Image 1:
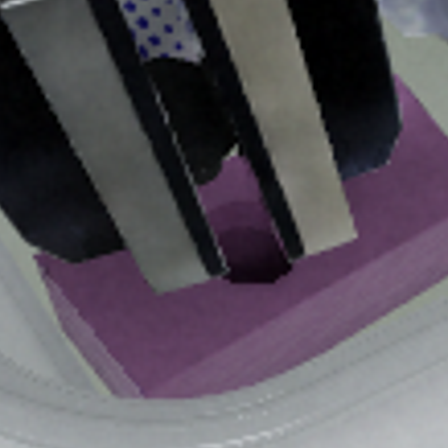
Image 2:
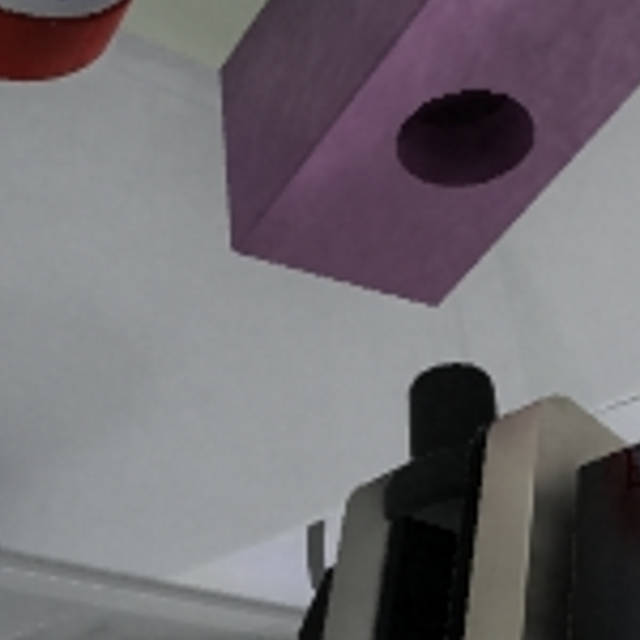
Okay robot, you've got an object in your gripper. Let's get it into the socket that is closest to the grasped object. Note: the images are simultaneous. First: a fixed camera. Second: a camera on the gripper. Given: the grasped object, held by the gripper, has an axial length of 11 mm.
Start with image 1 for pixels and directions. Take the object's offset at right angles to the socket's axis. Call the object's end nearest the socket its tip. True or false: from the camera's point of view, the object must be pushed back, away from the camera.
True

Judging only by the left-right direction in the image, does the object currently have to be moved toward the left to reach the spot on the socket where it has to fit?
No

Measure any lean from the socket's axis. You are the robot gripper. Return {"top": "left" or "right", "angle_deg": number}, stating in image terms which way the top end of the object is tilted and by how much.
{"top": "left", "angle_deg": 5}

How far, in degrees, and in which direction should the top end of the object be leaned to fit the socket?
5° to the right
